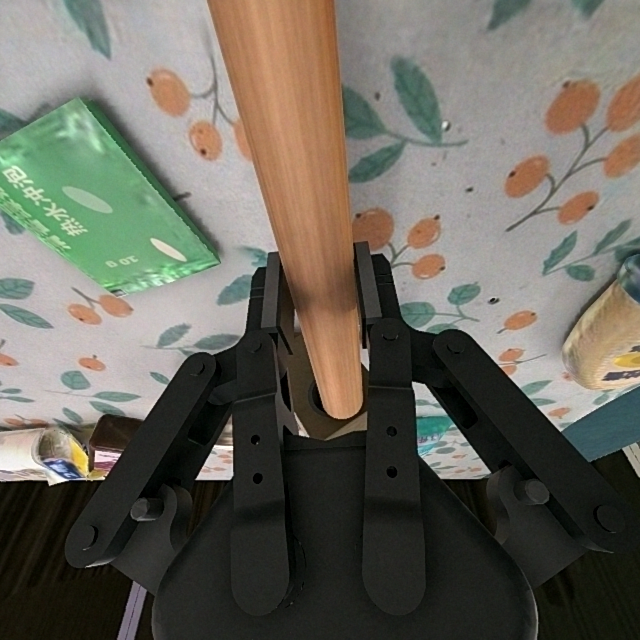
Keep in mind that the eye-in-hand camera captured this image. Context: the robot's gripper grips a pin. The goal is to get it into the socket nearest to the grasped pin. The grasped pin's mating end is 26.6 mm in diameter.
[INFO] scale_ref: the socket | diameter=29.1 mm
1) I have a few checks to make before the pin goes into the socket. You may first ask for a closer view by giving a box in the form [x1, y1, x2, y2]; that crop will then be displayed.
[280, 260, 470, 450]
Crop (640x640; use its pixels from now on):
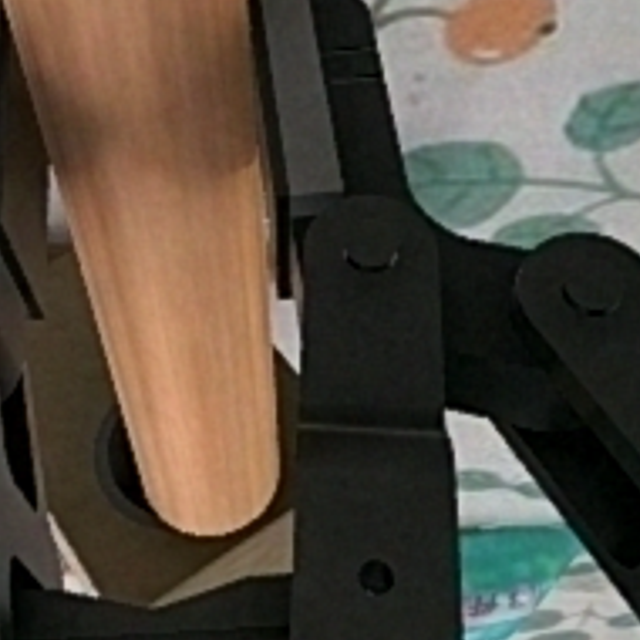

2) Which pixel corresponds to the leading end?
(210, 471)

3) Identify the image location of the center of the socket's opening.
(179, 447)

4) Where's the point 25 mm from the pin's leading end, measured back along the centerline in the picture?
(198, 404)

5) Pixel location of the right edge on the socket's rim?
(250, 433)

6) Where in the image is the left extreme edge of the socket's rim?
(107, 462)

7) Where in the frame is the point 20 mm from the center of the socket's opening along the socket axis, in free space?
(167, 397)

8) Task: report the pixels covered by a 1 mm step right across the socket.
5.0

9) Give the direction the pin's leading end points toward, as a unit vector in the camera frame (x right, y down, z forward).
[0.14, 0.66, 0.74]

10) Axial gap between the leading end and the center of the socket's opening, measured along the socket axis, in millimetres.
2.8 mm

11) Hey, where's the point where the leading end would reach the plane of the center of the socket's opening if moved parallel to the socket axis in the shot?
(211, 477)

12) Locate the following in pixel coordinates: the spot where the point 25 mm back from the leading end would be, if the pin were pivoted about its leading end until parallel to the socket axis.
(198, 408)

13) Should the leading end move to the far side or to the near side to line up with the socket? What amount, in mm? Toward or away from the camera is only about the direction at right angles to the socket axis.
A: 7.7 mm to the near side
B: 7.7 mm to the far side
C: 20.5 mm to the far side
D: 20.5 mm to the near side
B

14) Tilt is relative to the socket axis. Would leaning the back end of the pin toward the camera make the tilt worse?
No

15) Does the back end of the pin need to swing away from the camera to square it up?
No
